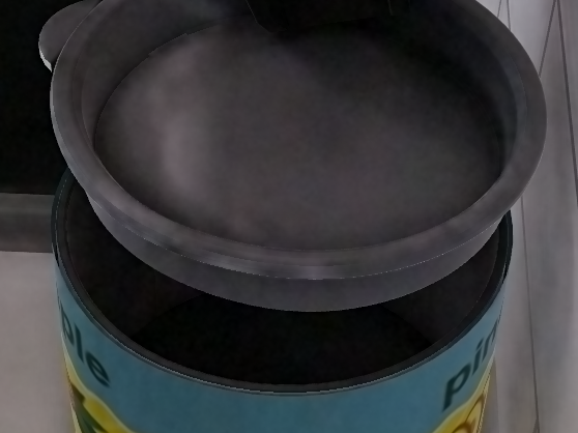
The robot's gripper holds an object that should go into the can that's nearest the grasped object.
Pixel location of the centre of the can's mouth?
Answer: (284, 218)
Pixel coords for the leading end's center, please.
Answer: (299, 156)
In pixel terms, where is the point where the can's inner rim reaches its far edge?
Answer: (289, 72)
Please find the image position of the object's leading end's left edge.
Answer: (80, 146)
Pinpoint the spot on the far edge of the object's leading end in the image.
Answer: (302, 19)
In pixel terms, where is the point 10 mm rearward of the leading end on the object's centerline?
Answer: (301, 101)
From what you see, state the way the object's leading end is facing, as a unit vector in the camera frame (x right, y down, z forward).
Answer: [-0.10, 0.68, 0.73]
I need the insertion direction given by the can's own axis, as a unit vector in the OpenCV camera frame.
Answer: [-0.09, 0.66, 0.75]
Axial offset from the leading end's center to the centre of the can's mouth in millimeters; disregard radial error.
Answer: 9.1 mm
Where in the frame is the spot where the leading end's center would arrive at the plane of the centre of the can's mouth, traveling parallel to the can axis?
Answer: (297, 201)
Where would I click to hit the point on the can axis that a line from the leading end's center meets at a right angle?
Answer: (286, 173)
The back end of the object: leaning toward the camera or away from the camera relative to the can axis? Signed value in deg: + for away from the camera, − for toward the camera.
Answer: 2
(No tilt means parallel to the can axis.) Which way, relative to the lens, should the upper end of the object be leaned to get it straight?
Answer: Toward the lens
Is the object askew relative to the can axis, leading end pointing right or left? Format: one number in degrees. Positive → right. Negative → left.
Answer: -1
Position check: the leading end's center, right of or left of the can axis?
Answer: right
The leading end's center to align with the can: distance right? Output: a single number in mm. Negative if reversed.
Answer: -1.7
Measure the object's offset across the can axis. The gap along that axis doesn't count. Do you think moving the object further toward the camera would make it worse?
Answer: No
